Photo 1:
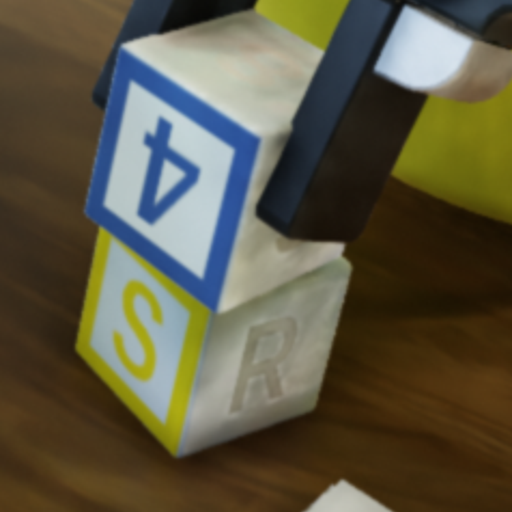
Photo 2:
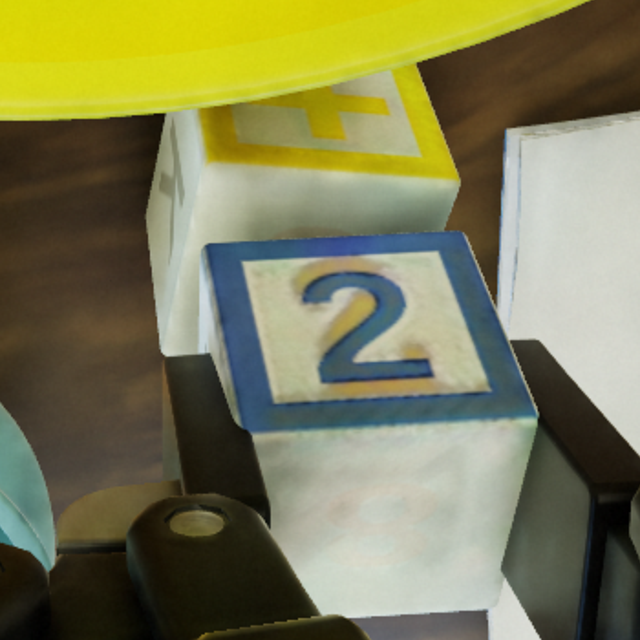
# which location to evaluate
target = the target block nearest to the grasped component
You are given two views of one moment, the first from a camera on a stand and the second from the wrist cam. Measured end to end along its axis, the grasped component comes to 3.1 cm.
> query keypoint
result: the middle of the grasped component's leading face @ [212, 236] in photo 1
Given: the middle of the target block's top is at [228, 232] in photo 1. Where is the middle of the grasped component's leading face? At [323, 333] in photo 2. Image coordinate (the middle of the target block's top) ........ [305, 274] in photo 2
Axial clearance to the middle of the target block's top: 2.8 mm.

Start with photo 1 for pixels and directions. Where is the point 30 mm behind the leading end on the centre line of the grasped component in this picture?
[252, 68]
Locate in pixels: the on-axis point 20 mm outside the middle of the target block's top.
[252, 124]
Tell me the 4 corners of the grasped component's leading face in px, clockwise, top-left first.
[78, 215], [209, 166], [345, 257], [216, 319]
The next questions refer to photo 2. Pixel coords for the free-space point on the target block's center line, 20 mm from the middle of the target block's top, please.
[334, 395]
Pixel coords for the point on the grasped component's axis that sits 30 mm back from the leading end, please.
[373, 526]
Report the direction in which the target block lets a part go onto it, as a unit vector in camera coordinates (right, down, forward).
[-0.06, -0.68, 0.73]
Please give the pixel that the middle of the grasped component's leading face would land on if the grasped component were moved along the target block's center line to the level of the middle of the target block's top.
[320, 317]
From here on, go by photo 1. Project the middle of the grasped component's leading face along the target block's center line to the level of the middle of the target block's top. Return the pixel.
[209, 251]
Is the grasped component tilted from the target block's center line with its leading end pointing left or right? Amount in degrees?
Left, 1°
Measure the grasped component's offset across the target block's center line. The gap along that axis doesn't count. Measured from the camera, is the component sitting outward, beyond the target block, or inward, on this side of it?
Inward
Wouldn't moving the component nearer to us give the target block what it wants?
No
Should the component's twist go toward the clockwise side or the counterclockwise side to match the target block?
clockwise
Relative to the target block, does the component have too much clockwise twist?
No.
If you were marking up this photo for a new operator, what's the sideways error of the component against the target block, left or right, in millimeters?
Left, 2.2 mm
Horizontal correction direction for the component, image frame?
right
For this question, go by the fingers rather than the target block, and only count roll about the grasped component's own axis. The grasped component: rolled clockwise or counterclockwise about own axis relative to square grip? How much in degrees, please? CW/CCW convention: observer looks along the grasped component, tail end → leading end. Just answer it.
Counterclockwise, 1°
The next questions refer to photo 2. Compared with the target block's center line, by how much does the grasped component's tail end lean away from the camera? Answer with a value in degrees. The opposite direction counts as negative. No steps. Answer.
0
